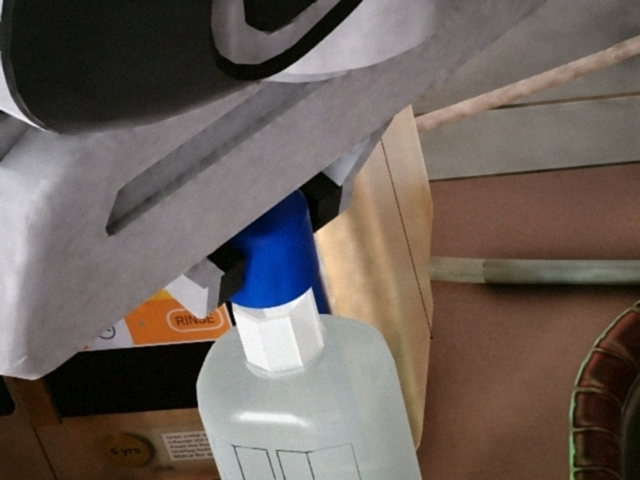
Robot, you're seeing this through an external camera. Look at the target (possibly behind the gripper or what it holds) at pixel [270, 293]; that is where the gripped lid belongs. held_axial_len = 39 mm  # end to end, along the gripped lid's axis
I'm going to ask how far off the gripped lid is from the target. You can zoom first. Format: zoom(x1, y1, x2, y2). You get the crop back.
zoom(170, 200, 320, 350)
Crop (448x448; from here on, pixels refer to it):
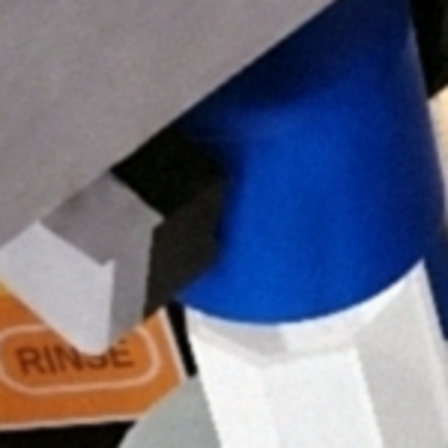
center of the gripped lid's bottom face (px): (294, 223)
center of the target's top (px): (301, 278)
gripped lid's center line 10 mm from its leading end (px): (276, 142)
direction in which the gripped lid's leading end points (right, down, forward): [0.15, 0.75, 0.64]
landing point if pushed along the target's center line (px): (301, 248)
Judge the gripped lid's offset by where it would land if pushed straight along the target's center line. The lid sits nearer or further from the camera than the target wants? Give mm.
Further, 4 mm.
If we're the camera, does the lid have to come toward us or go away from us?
toward us
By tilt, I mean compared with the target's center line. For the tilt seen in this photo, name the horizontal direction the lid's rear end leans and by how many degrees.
Right, 2.4°
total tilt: 2.4 degrees
